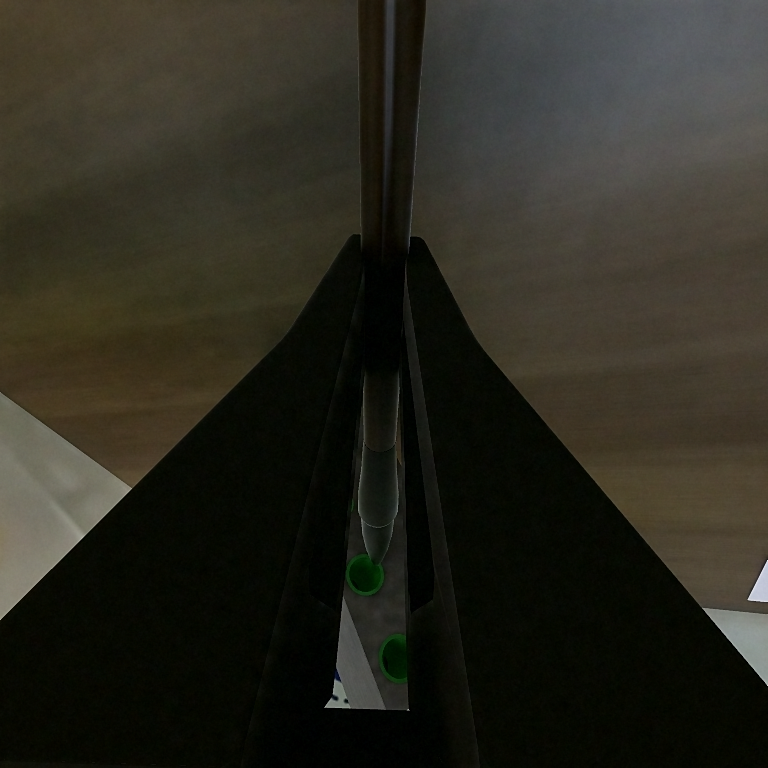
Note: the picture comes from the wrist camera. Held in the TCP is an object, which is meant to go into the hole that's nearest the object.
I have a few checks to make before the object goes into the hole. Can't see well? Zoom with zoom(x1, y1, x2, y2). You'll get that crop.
zoom(330, 520, 440, 630)
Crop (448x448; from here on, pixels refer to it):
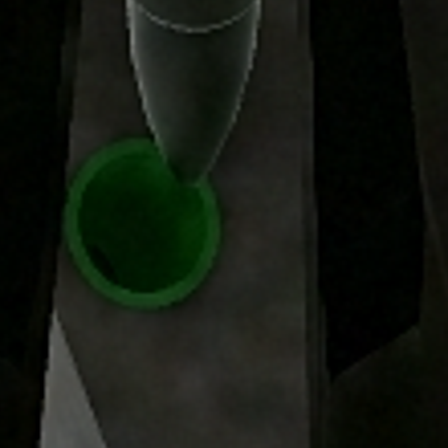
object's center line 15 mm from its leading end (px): [191, 104]
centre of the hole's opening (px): [143, 221]
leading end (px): [189, 180]
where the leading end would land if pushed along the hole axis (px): [139, 225]

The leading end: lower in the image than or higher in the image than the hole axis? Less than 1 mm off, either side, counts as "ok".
ok

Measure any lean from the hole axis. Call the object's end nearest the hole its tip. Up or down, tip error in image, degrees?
Down 7.8°
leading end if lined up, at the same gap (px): [193, 175]

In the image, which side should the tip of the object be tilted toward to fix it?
Left

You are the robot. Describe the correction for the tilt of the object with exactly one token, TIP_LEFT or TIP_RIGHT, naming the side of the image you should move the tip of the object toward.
TIP_LEFT
